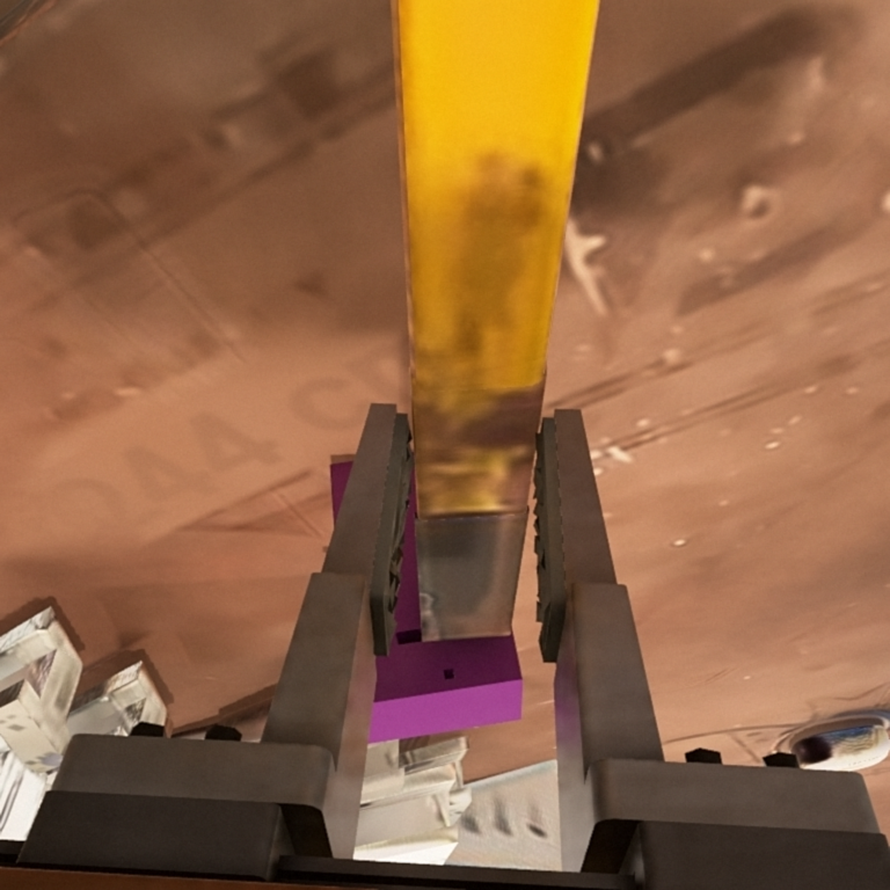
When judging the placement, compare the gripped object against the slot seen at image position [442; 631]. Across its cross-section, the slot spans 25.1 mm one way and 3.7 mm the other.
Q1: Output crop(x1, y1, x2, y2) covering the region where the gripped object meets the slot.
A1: crop(300, 440, 590, 730)
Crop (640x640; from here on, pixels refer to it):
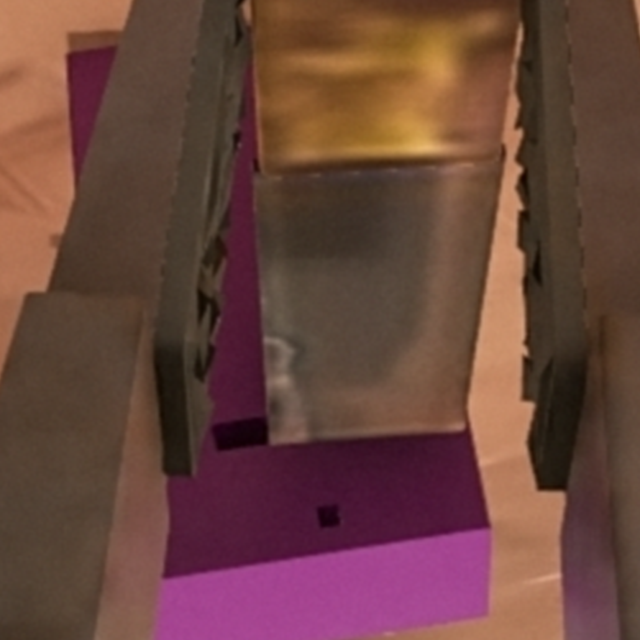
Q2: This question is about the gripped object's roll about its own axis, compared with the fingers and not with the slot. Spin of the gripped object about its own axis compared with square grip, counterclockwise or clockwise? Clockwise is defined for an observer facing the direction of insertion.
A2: Counterclockwise
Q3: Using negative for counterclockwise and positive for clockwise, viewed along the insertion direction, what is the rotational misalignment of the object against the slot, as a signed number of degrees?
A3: +3.6°
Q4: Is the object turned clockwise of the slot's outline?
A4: Yes.
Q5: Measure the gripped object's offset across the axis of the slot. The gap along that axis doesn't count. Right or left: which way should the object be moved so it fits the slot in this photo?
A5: left
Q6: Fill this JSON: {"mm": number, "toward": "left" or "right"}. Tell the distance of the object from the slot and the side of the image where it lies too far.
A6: {"mm": 6.0, "toward": "right"}
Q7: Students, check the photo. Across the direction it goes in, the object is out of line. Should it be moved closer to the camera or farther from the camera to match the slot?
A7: Farther
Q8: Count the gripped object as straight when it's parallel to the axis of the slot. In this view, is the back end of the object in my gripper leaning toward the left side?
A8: No
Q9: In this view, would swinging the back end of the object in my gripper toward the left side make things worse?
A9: No
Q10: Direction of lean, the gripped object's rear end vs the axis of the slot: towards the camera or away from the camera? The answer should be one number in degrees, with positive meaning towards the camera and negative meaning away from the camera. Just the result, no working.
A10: +1.4
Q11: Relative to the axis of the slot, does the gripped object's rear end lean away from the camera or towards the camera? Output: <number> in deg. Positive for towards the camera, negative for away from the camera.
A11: +1.4
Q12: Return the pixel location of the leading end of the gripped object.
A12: (366, 432)
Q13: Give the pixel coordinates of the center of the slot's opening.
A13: (315, 422)
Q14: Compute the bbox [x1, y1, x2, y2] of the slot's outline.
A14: [210, 392, 420, 452]
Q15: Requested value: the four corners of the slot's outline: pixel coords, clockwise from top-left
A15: (210, 424), (415, 392), (420, 420), (213, 452)
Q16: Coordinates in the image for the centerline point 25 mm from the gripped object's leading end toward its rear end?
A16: (371, 339)
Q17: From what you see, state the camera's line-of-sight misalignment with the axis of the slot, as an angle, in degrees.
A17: 24.2
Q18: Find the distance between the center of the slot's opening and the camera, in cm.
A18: 22.6 cm
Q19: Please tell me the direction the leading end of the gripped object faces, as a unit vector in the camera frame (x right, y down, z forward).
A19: [0.00, 0.58, 0.81]
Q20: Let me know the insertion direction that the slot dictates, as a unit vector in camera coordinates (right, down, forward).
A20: [0.06, 0.60, 0.80]
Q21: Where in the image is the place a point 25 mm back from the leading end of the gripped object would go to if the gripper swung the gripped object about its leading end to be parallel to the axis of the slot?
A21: (357, 335)
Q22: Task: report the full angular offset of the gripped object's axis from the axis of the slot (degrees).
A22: 3.4
